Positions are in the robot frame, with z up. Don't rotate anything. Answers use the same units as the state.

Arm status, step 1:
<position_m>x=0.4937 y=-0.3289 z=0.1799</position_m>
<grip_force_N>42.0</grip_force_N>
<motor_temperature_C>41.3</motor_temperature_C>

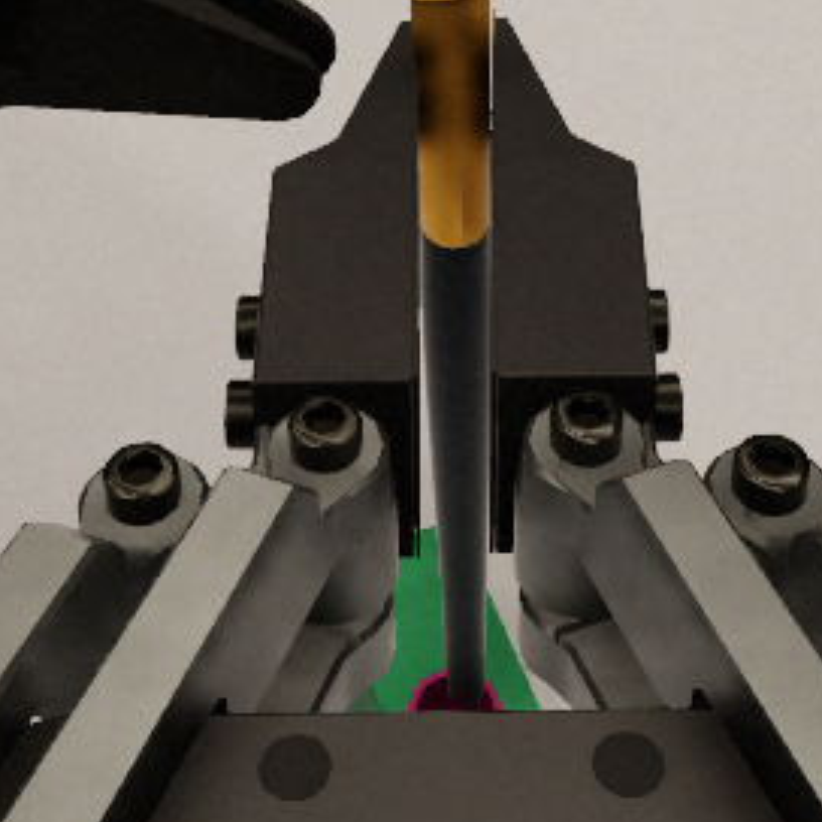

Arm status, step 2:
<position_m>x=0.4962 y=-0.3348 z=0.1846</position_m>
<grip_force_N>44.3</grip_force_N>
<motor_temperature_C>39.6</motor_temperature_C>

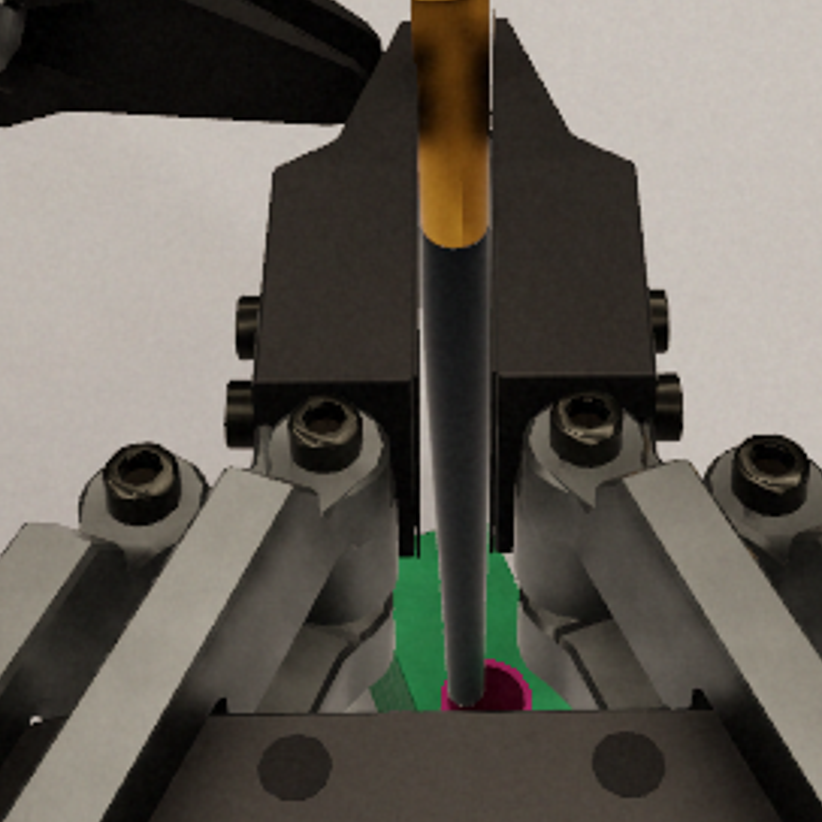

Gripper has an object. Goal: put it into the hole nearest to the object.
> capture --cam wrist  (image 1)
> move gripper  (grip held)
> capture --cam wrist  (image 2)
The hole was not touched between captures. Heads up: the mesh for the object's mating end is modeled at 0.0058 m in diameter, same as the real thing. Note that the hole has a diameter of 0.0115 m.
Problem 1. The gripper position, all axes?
x=0.4962 y=-0.3348 z=0.1846
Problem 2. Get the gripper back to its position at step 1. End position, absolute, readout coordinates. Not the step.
x=0.4937 y=-0.3289 z=0.1799
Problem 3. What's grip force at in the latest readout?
44.3 N
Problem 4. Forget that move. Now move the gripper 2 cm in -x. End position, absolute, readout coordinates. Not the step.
x=0.4762 y=-0.3348 z=0.1846
